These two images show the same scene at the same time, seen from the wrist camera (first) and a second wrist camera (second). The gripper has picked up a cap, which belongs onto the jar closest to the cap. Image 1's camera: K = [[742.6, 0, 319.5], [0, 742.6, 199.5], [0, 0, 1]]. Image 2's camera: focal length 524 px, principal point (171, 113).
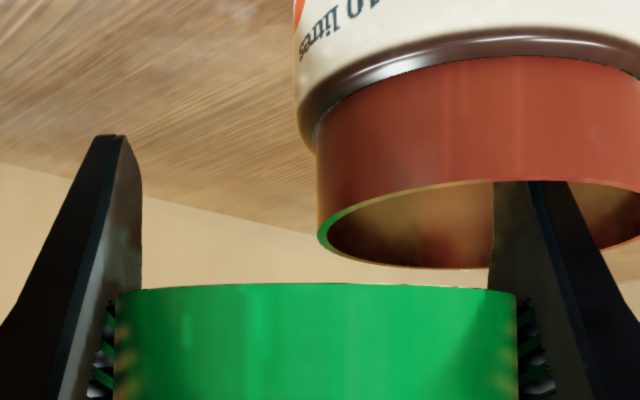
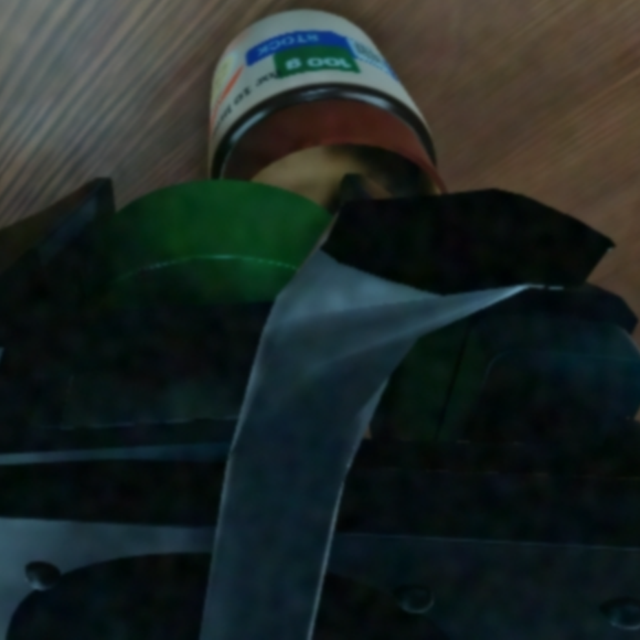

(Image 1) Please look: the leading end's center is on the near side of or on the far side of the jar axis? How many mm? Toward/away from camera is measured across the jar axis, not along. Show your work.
Image 1: leading end at (316, 298), jar at (486, 233)
Image 2: leading end at (222, 271), jar at (333, 229)
Let g be the gap along the axis, d the offset away from image 1's camera, and s the offset to the right in image 1
s ≈ -30.0 mm
In image 1 it looks 9.1 mm out along the axis: 0.97 g + 0.25 d + 0.03 s = 9.1
In image 2 it looks 4.7 mm out along the axis: 0.71 g + 0.7 d + 0.09 s = 4.7
Solving: g = 10.3 mm, d = 0.2 mm
Answer: far side, 0.2 mm
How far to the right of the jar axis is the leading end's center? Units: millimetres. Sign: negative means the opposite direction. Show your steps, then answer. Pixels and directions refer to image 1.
Leading end at (316, 298), jar at (486, 233)
Gap along the axis ≈ 10.3 mm
Pushed straight on, it lands at (315, 240)
Its miss has a component of 171.5 px left
Scale that way ≈ 5.73 px/mm
Offset = 171.5 / 5.73 = 29.9 mm
Answer: -29.9
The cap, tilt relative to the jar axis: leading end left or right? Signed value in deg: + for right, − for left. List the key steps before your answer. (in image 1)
Leading end at (316, 298)
10 mm back along its center line: (316, 357)
If it were straight, that would be at (316, 356)
The difference has a component of 1.5 px left
At about 5.83 px/mm, that's 1.5 / 5.83 = 0.3 mm
Its rear end leans asin(0.3 / 10) = 2° that way, so its leading end points right
Answer: 2
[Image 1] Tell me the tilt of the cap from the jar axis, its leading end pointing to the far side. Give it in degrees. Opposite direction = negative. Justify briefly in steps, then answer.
If it were straight, the cap would be seen about 80° from end-on
It's seen about 86° from end-on
Its rear end leans 86 - 80 = 6° to the far side, so its leading end points to the near side
Answer: -6
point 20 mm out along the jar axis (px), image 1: (496, 350)
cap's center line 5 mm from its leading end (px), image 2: (223, 287)
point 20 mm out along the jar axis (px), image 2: (350, 290)
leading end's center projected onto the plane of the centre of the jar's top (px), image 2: (222, 242)
